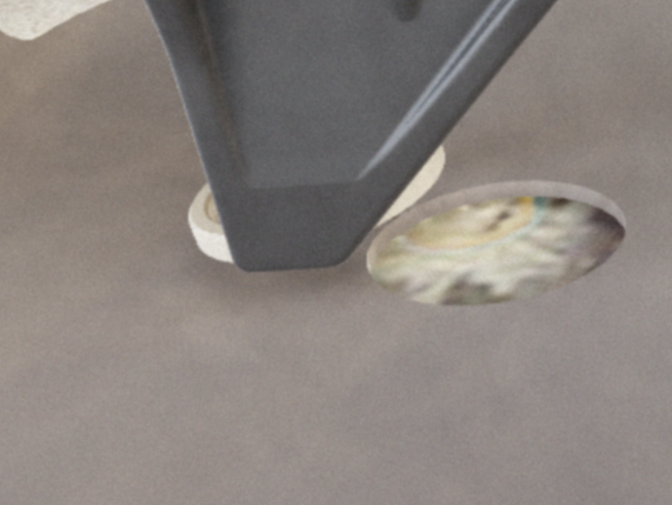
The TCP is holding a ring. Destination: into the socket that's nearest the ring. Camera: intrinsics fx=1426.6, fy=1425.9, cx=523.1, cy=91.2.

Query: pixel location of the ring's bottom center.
(321, 194)
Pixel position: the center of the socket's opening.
(495, 238)
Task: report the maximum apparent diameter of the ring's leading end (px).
262
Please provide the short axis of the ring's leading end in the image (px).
97
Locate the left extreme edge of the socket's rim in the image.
(365, 264)
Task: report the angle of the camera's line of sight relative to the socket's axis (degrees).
63
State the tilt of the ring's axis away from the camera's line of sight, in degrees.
68
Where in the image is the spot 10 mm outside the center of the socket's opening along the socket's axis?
(482, 161)
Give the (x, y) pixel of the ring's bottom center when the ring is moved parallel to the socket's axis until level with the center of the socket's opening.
(333, 248)
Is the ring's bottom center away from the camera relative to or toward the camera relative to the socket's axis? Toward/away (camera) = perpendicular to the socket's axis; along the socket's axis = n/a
away
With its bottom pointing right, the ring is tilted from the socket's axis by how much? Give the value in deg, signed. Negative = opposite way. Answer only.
8
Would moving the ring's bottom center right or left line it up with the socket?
right
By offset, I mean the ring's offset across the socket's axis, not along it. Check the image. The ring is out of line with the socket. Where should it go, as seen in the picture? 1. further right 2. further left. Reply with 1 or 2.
1
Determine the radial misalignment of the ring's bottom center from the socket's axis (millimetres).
19.9
